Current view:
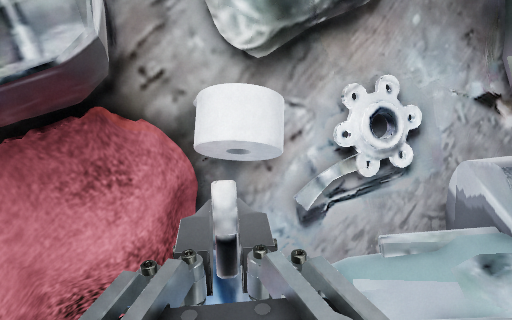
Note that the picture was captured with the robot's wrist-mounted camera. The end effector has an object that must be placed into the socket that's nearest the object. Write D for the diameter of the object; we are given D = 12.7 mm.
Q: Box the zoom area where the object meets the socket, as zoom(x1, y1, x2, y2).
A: zoom(160, 80, 350, 270)
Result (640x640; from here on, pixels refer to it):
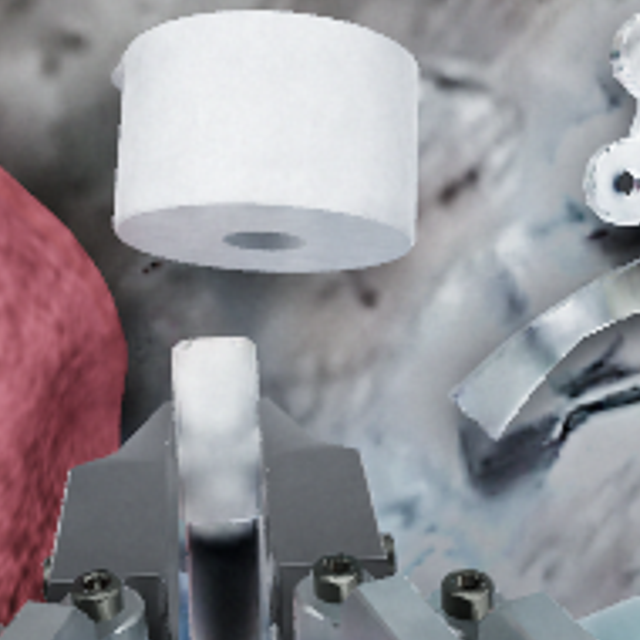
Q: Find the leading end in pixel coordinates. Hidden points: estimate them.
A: (213, 338)
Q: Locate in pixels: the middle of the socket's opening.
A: (264, 241)
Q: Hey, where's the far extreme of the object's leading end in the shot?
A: (214, 338)
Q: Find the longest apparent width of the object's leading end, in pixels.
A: 83 px
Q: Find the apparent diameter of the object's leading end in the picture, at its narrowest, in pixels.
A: 1 px
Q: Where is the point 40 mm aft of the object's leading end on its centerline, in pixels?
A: (226, 603)
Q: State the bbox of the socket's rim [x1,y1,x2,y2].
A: [222, 231, 307, 250]
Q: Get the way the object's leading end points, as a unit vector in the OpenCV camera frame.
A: [-0.05, -1.00, 0.07]
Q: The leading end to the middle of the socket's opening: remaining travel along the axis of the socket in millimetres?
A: 16.5 mm
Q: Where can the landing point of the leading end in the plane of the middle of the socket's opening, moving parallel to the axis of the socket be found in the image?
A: (219, 233)
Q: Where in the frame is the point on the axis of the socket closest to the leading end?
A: (259, 343)
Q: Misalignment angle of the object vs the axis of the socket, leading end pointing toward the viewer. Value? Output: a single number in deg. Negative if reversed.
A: +8
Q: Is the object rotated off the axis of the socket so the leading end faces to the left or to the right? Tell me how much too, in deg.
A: Left, 6°
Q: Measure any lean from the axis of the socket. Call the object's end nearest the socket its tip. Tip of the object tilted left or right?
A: Left
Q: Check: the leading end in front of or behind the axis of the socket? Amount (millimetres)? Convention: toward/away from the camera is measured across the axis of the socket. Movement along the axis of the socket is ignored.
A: Can't tell exactly from this view: probably between 6.0 mm in front and 4.0 mm behind. I'd look again from closer, or from another side.
